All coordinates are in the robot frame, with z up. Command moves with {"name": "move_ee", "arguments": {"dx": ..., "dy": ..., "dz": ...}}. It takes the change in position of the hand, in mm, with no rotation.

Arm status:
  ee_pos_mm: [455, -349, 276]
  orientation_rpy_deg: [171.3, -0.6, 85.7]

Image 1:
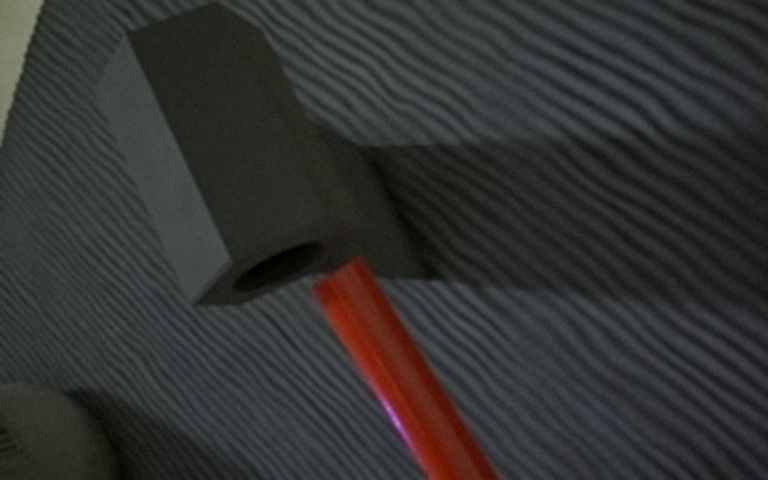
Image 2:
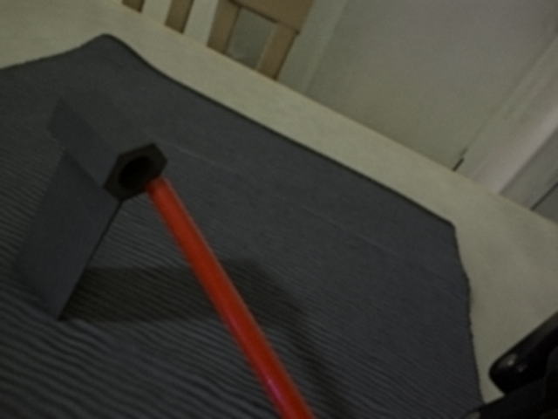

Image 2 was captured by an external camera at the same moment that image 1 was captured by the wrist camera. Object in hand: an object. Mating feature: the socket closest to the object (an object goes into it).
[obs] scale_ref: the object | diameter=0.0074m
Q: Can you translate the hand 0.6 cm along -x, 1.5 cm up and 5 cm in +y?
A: {"name": "move_ee", "arguments": {"dx": -6, "dy": 50, "dz": 15}}
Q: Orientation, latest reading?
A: [171.3, -0.6, 85.7]
